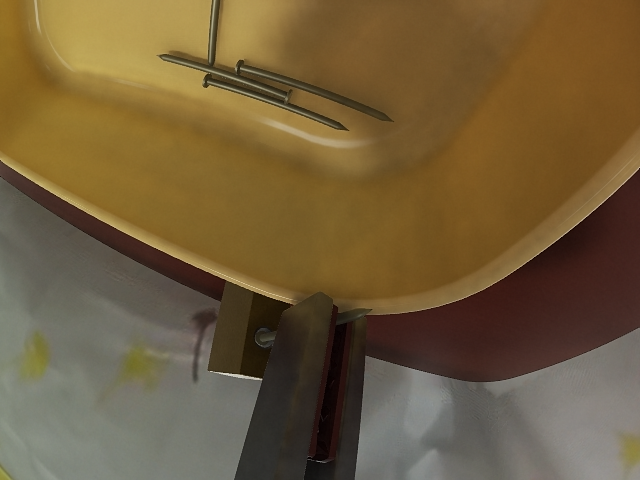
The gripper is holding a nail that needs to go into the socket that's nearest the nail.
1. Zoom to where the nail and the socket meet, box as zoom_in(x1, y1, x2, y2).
zoom_in(190, 290, 290, 390)
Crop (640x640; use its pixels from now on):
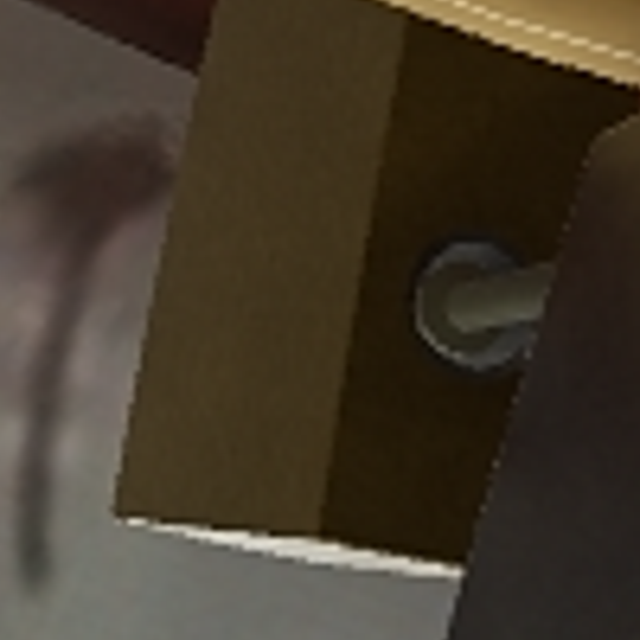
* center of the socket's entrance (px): [476, 305]
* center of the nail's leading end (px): [457, 309]
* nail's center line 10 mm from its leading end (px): [532, 292]
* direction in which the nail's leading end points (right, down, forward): [-0.60, 0.38, 0.71]
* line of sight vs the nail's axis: 26°
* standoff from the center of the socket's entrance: 16.2 mm
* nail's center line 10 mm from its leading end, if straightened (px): [532, 295]
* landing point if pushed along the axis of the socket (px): [356, 327]
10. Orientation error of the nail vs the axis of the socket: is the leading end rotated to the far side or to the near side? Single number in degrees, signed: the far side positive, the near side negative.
0
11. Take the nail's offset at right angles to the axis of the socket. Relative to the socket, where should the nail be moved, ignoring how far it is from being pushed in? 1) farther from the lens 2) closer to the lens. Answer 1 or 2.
1
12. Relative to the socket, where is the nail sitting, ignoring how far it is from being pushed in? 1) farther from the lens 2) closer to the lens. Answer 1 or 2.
2
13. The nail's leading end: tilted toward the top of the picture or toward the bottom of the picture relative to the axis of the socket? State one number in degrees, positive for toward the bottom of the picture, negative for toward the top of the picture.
1
